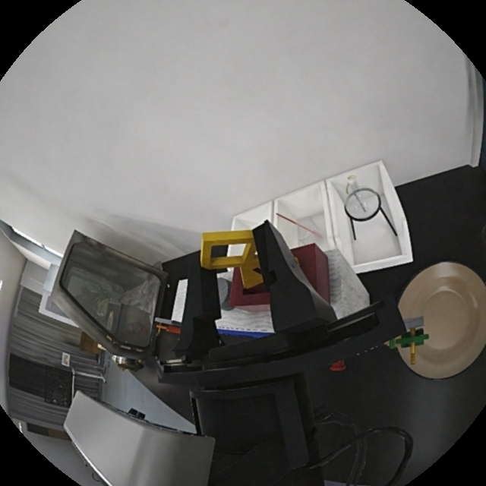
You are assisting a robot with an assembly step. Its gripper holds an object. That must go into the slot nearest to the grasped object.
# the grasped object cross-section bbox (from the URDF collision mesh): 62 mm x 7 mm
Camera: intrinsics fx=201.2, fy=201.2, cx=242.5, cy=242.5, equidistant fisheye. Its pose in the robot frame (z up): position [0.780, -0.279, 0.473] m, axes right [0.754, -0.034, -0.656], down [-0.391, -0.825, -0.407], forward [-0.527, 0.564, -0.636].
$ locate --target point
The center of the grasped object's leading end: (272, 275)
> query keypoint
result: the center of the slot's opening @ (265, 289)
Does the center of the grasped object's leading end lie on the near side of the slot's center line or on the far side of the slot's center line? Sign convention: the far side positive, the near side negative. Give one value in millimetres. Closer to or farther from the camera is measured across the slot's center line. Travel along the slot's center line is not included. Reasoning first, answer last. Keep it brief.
Leading end at (272, 275), slot at (265, 289)
Gap along the axis ≈ 4.6 mm
Pushed straight in, it lands at (274, 276)
Its miss has a component of 2.6 px to the near side
Scale that way ≈ 0.76 px/mm
Offset = 2.6 / 0.76 = 3.4 mm
=> -3.4
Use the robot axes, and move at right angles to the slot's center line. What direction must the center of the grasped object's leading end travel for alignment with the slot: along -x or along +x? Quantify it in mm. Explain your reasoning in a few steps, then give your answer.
Move toward the bottom of the picture ≈ 16.0 mm, along [-0.61, -0.79, 0.00]
Move to the far side ≈ 3.4 mm, along [-0.79, 0.61, 0.00]
x: 16.0 × -0.61 + 3.4 × -0.79 = -12.4 mm
=> -x, 12.4 mm
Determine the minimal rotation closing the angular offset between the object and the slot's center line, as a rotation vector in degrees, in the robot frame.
[-6, -7, 0]
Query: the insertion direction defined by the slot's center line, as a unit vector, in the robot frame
[0.00, 0.00, -1.00]
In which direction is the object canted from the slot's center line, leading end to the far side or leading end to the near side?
far side
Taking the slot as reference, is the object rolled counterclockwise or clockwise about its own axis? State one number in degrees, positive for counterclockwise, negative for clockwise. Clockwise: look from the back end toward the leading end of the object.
17
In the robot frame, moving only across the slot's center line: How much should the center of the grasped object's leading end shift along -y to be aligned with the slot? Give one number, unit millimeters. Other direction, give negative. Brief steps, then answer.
Move toward the bottom of the picture ≈ 16.0 mm, along [-0.61, -0.79, 0.00]
Move to the far side ≈ 3.4 mm, along [-0.79, 0.61, 0.00]
y: 16.0 × -0.79 + 3.4 × 0.61 = -10.6 mm
=> 10.6
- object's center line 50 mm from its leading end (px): (245, 260)
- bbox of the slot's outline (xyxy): [242, 281, 292, 295]
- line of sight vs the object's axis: 29°
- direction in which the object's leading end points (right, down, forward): [0.55, 0.36, 0.75]
